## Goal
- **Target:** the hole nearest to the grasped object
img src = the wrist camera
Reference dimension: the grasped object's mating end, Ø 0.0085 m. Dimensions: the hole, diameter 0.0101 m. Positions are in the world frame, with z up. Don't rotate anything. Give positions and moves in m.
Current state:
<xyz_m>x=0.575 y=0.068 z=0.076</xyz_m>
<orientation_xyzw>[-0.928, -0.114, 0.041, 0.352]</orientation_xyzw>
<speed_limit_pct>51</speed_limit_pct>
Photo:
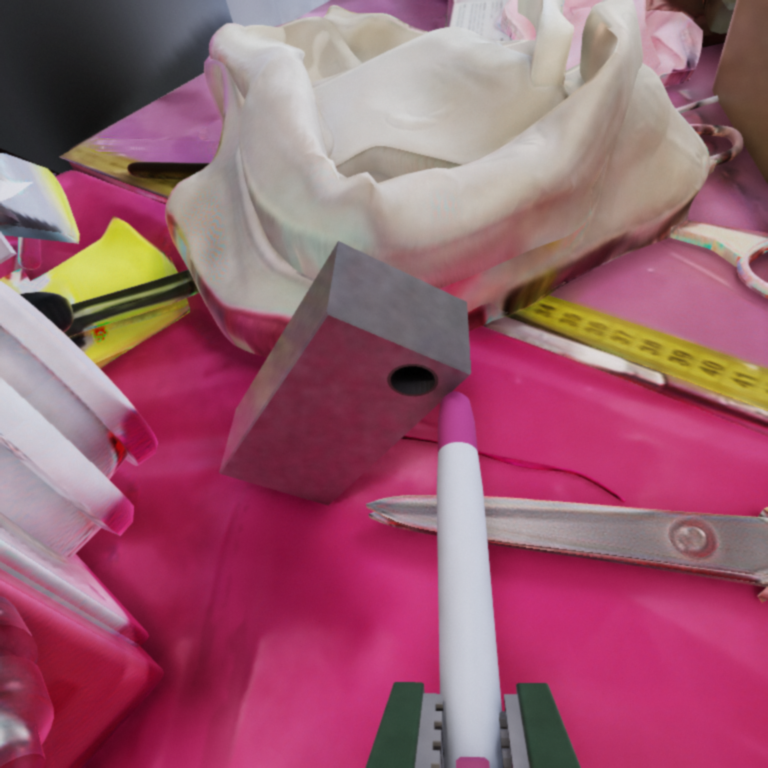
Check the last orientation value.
[-0.928, -0.114, 0.041, 0.352]
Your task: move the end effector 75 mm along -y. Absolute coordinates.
x=0.575 y=-0.007 z=0.076
